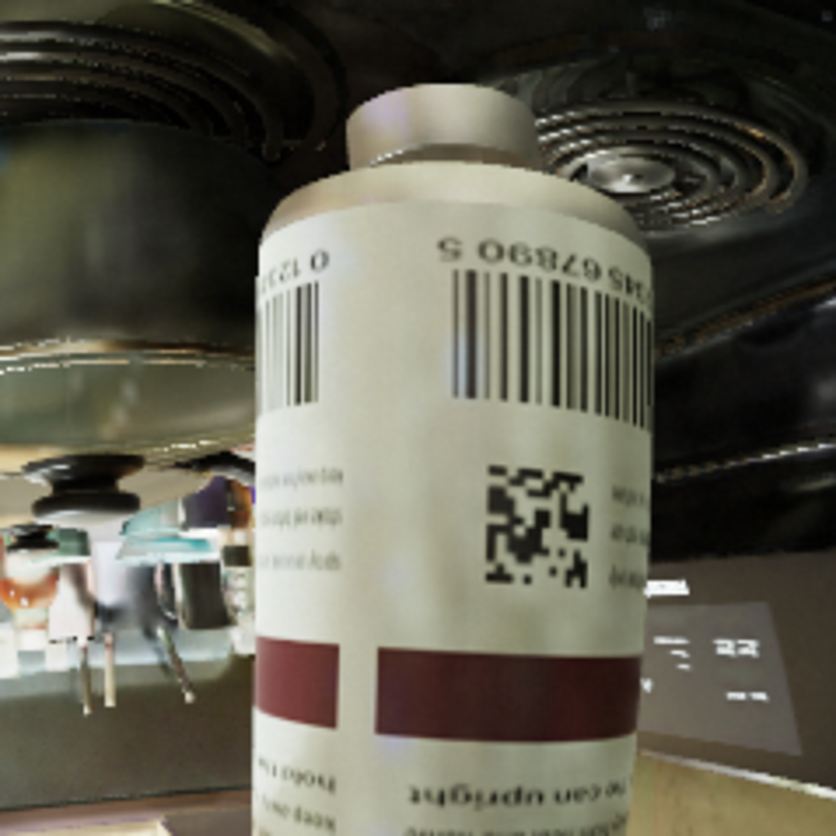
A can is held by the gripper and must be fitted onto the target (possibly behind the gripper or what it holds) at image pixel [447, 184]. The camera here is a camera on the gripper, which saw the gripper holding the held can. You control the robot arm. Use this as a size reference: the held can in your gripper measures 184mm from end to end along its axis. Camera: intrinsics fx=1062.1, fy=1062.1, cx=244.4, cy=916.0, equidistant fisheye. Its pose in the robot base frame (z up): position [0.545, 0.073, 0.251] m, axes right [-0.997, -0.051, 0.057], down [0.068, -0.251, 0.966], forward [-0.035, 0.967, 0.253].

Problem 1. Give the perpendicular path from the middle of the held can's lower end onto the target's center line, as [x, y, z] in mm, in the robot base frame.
[0.9, -1.6, 0.0]
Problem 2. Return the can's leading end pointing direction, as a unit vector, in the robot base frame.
[-0.06, -0.08, -1.00]
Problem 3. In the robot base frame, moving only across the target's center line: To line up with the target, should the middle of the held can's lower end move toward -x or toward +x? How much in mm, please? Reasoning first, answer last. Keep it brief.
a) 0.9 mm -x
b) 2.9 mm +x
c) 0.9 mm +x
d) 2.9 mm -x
Move to the right ≈ -0.4 mm, along [-0.96, -0.27, 0.00]
Move further from the camera ≈ -1.8 mm, along [-0.27, 0.96, 0.00]
x: -0.4 × -0.96 + -1.8 × -0.27 = 0.9 mm
So: c
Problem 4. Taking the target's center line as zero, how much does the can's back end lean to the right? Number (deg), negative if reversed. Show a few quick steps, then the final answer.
Leading end at [454, 223]
50 mm back along its center line: [451, 574]
If it were straight, that would be at [480, 573]
The difference has a component of 29.6 px to the left
At about 7.41 px/mm, that's 29.6 / 7.41 = 4.0 mm
Its back end leans asin(4.0 / 50) = 5° that way, so its leading end points to the right
So: -5
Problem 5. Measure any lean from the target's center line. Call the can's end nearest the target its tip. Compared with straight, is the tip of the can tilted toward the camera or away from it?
The tip is tilted 3° toward the camera.
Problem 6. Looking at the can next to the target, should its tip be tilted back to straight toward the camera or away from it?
Its tip should be tilted back away from the camera.
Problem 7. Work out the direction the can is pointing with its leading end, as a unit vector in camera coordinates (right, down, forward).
[0.01, -0.95, -0.32]
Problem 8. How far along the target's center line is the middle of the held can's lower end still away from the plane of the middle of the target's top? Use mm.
5.4 mm
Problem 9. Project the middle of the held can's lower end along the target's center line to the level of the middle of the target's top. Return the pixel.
[451, 189]
